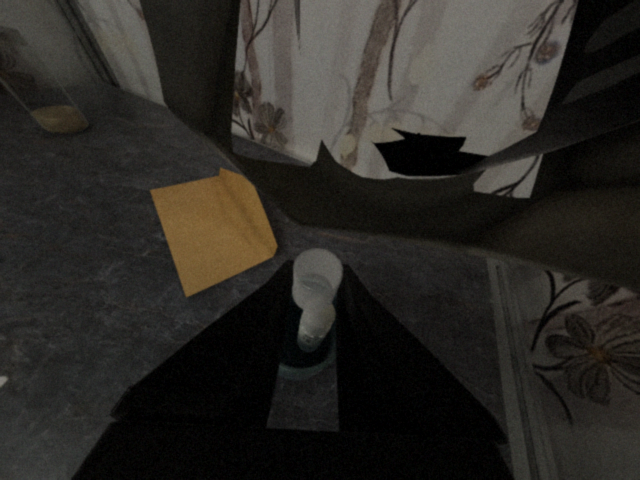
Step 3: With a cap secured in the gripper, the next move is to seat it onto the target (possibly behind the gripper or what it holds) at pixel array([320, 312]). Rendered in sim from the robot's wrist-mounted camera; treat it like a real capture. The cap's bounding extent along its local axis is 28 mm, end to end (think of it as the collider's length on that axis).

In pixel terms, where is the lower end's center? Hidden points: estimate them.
[313, 291]
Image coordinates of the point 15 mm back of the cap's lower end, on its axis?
[316, 279]
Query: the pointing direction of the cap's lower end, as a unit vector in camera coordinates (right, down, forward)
[-0.12, 0.62, 0.77]
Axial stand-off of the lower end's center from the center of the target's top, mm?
24 mm
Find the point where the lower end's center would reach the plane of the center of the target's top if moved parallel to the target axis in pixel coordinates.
[309, 305]
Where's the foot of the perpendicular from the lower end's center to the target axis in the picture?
[325, 298]
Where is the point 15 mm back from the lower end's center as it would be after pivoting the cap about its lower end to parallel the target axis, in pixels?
[316, 279]
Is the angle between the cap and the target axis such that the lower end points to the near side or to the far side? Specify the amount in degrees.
1 degree to the far side
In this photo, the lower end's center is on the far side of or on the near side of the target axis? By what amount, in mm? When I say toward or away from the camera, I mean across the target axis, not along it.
2 mm to the far side
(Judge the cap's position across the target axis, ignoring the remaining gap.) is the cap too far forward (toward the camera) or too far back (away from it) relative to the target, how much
too far back, 2 mm
